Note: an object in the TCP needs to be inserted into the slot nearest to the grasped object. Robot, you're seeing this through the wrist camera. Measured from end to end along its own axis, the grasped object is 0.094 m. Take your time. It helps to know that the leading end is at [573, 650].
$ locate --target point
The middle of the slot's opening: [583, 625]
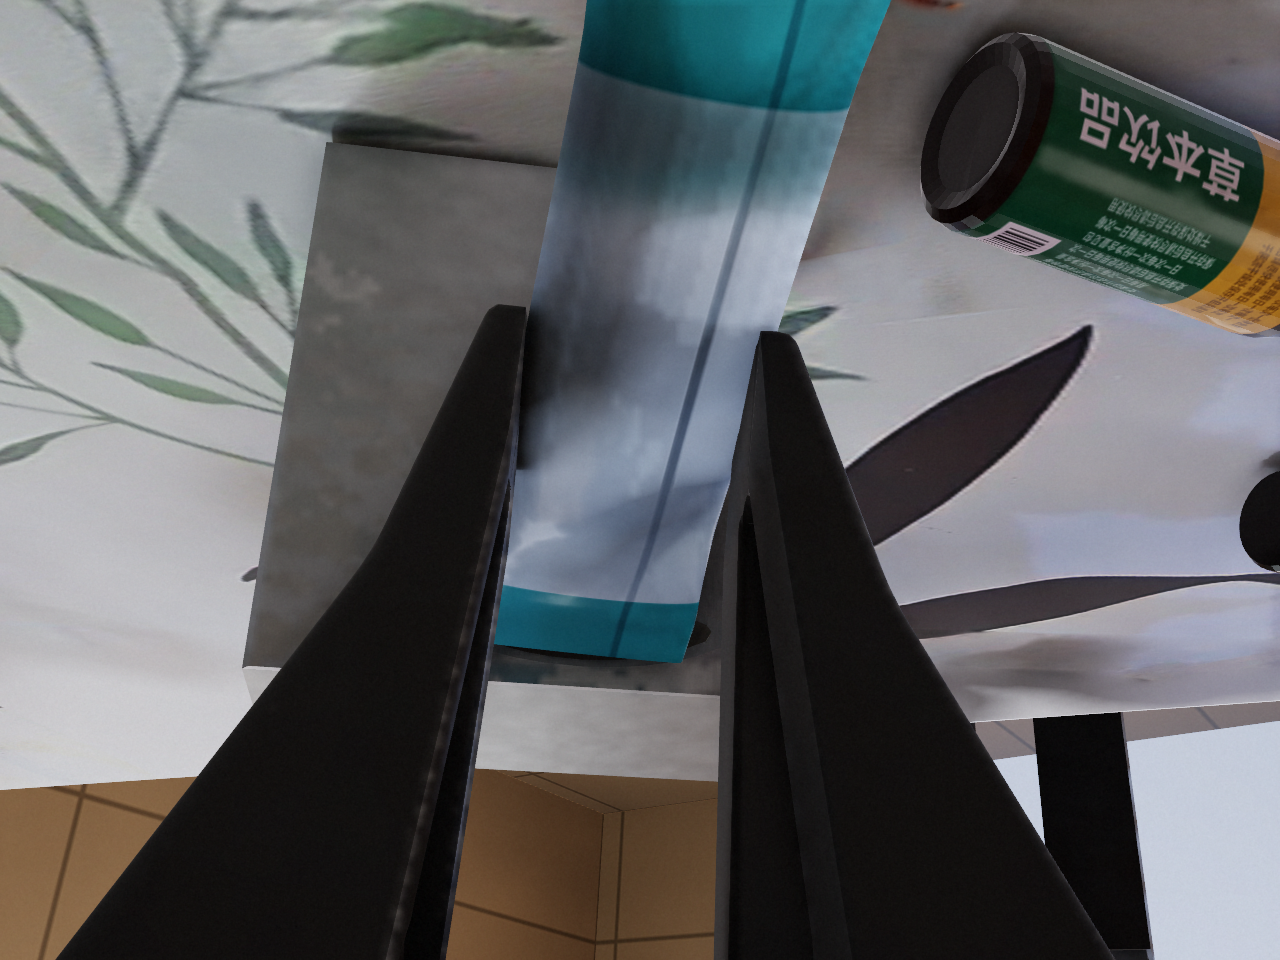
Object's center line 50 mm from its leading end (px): [665, 289]
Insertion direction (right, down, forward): [-0.16, 0.47, 0.87]
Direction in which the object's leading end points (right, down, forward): [-0.20, 0.74, 0.64]
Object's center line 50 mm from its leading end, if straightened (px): [641, 436]
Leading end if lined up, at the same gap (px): [585, 620]
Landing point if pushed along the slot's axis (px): [571, 656]

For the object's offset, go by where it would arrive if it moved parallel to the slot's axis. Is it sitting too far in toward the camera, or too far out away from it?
Too far in toward the camera

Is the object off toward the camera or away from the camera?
toward the camera

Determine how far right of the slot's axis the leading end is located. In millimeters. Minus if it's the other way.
0

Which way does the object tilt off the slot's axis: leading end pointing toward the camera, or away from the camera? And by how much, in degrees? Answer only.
Toward, 21 deg

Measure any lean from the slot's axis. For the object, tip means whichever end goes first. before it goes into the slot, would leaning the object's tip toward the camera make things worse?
yes
